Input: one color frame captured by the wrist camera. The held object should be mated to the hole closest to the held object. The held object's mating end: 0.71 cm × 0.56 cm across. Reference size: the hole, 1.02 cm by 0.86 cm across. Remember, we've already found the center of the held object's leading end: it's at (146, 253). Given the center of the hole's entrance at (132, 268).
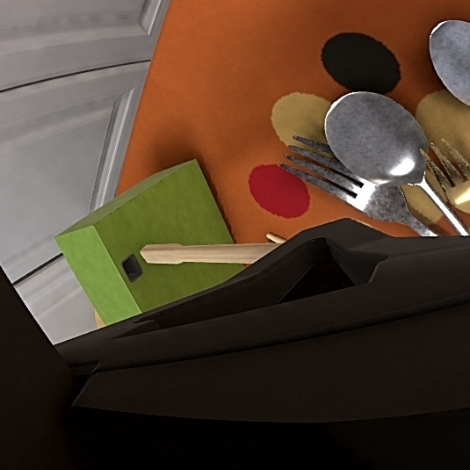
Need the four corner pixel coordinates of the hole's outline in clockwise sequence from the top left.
(121, 263), (133, 254), (142, 272), (131, 282)
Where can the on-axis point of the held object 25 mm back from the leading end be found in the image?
(174, 253)
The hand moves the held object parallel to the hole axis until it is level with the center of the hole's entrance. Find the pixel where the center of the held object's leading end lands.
(128, 257)
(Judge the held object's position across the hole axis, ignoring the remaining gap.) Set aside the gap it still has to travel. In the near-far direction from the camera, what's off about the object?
It's too near the camera.
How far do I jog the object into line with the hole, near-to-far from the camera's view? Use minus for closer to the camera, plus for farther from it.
+1.3 mm
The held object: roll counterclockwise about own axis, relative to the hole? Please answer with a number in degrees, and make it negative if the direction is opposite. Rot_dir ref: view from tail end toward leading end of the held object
10
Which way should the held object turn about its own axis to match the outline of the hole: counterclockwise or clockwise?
Clockwise
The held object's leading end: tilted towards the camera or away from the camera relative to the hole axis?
Away
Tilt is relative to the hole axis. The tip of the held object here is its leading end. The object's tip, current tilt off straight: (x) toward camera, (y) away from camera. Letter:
y
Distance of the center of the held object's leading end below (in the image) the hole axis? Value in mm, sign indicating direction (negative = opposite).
-5.4
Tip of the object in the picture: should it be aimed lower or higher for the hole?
lower
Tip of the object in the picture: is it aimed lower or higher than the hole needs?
higher
